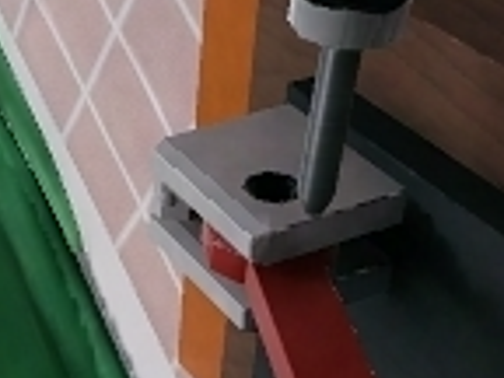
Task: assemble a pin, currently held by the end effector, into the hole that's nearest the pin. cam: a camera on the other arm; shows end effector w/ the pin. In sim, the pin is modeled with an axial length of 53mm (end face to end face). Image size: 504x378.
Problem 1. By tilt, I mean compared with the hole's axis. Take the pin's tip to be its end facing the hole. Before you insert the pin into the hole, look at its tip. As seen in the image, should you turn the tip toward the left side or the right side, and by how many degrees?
The right side, 2 degrees
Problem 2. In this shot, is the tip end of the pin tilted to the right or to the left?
It's tilted to the left.
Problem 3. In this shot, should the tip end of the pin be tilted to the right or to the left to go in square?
It should be tilted to the right.
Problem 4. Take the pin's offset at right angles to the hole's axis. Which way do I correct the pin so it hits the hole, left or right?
left
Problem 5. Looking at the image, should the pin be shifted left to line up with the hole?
Yes
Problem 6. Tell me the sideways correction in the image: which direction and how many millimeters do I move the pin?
Left, 5.5 mm
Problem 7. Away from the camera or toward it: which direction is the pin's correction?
Away from the camera.
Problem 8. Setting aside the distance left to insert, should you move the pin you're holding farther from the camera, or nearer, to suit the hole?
Farther
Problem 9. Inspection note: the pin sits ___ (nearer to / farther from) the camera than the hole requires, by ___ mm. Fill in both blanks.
Nearer to, 7.1 mm
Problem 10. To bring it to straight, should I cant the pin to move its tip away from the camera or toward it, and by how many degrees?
Tip away from the camera, 5°
